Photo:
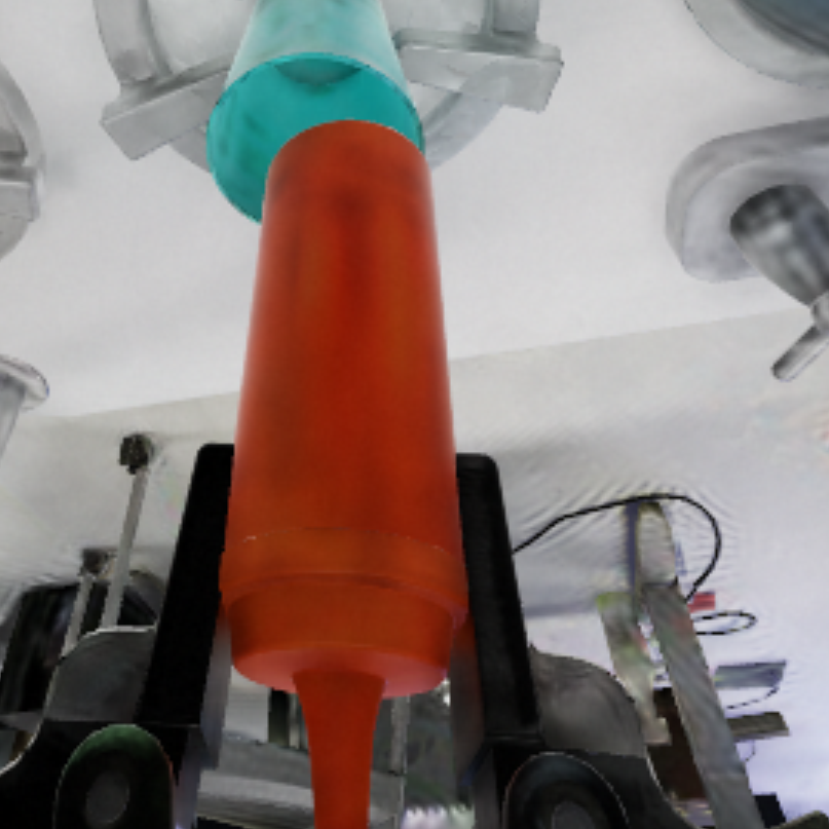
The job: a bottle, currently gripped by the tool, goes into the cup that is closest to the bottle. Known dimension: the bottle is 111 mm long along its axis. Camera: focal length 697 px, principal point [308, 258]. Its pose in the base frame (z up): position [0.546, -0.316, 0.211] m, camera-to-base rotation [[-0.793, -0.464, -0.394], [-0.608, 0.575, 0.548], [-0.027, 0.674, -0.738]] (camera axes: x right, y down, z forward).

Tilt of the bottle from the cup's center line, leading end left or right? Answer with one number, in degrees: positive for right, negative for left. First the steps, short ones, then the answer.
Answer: Leading end at [349, 185]
50 mm back along its center line: [345, 377]
If it were straight, that would be at [353, 365]
The difference has a component of 8.3 px left
At about 6.01 px/mm, that's 8.3 / 6.01 = 1.4 mm
Its back end leans asin(1.4 / 50) = 2° that way, so its leading end points right
Final answer: 2
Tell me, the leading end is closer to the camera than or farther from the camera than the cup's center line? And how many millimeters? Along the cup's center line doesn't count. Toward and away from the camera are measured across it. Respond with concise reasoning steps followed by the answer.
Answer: Leading end at [349, 185], cup at [314, 155]
Gap along the axis ≈ 6.9 mm
Pushed straight in, it lands at [348, 167]
Its miss has a component of 11.1 px farther from the camera
Scale that way ≈ 3.72 px/mm
Offset = 11.1 / 3.72 = 3.0 mm
Final answer: Farther, 3.0 mm
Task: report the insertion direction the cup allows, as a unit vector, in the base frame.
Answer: [0.00, 0.00, -1.00]
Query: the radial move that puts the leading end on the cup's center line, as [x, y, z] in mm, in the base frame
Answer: [7.8, 2.4, 0.0]
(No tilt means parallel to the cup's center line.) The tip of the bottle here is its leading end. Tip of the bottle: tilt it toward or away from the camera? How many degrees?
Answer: Away, 4°
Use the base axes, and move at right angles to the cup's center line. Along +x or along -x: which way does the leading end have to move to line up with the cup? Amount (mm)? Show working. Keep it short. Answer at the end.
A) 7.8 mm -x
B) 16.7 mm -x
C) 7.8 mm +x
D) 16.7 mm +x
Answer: Move right ≈ -7.6 mm, along [-0.78, -0.62, 0.00]
Move farther from the camera ≈ -3.0 mm, along [-0.62, 0.78, 0.00]
x: -7.6 × -0.78 + -3.0 × -0.62 = 7.8 mm
Final answer: C
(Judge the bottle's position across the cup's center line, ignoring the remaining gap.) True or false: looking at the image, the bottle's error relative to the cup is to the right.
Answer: True
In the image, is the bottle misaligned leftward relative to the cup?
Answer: No
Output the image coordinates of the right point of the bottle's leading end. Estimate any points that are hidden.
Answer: [431, 186]
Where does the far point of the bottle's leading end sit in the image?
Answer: [347, 243]
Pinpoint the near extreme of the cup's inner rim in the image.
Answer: [312, 58]
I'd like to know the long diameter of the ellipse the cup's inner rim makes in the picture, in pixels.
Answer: 207 px
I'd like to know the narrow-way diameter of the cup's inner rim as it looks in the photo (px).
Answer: 173 px
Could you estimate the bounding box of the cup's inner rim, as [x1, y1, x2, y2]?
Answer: [211, 60, 417, 234]
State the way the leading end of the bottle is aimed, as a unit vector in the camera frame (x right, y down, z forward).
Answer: [0.05, -0.72, 0.69]
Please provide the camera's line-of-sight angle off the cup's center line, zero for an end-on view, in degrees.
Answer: 34 degrees
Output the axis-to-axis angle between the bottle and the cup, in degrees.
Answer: 4 degrees
